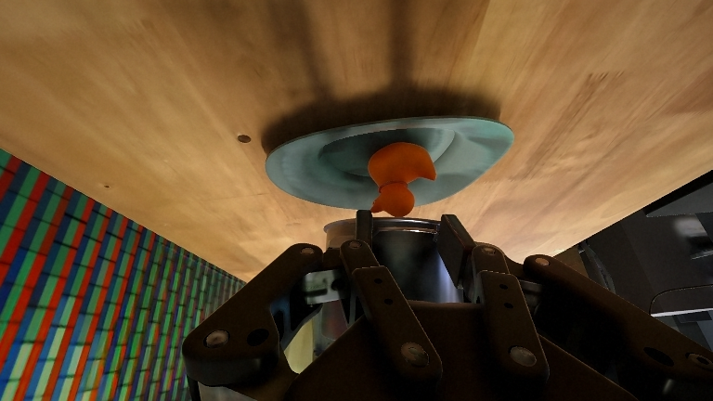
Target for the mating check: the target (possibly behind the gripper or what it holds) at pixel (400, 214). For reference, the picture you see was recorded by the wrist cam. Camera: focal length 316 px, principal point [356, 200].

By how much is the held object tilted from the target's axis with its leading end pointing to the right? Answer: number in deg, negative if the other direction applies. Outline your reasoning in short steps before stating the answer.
Leading end at [392, 231]
20 mm back along its center line: [391, 260]
If it were straight, that would be at [396, 259]
The difference has a component of 4.6 px to the left
At about 1.48 px/mm, that's 4.6 / 1.48 = 3.1 mm
Its tail end leans asin(3.1 / 20) = 9° that way, so its leading end points to the right
Answer: 9
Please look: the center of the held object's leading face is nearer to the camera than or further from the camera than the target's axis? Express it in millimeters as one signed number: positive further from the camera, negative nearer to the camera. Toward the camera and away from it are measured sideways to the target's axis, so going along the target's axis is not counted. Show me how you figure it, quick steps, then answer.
Leading end at [392, 231], target at [400, 214]
Gap along the axis ≈ 10.8 mm
Pushed straight on, it lands at [390, 216]
Its miss has a component of 0.8 px further from the camera
Scale that way ≈ 0.54 px/mm
Offset = 0.8 / 0.54 = 1.5 mm
Answer: 1.5
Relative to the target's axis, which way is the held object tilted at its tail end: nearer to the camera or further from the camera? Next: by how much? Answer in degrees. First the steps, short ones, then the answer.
If it were straight, the held object would be seen about 70° from end-on
It's seen about 80° from end-on
Its tail end leans 80 - 70 = 10° further from the camera, so its leading end points nearer to the camera
Answer: further, 10°
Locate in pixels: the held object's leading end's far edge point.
[396, 241]
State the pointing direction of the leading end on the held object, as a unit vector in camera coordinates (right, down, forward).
[0.04, -0.96, 0.27]
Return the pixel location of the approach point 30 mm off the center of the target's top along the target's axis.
[407, 255]
